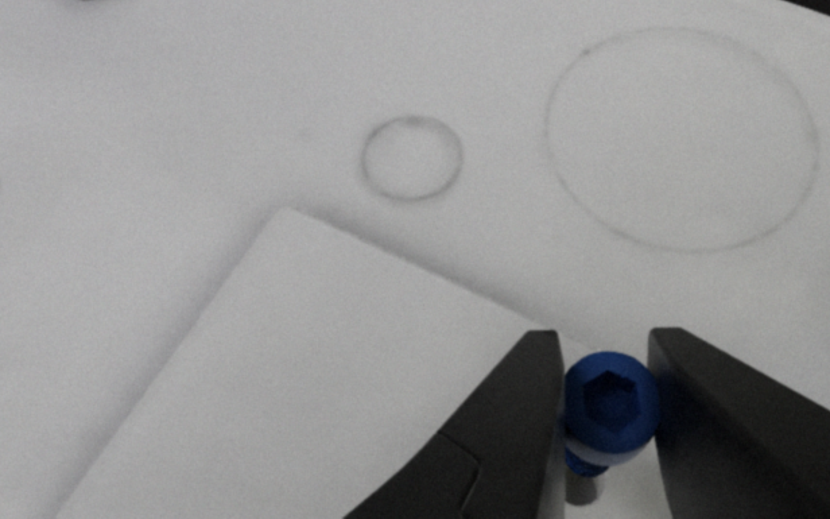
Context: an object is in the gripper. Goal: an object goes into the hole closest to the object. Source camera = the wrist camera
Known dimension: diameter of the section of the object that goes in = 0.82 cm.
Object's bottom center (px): [587, 449]
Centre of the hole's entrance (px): [578, 477]
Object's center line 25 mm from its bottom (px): [608, 406]
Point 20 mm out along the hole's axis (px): [589, 449]
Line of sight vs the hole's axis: 12 deg
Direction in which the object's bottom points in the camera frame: [0.00, 0.48, 0.87]
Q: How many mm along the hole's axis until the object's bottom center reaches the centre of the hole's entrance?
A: Can't tell exactly when looking along the axis: probably 9 to 25 mm. A look from the side would settle it.
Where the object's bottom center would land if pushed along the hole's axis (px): [578, 473]
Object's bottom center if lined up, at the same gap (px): [587, 454]
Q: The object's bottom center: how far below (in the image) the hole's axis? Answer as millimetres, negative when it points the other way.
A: -0.7
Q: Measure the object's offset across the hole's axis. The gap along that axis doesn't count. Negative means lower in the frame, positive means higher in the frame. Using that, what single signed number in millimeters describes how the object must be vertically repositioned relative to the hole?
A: -0.7 mm
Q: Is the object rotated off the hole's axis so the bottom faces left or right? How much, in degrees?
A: Left, 1 deg
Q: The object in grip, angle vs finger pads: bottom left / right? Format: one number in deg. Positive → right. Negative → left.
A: -2
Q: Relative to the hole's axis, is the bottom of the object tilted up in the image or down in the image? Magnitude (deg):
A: Up, 1 deg
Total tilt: 1 deg
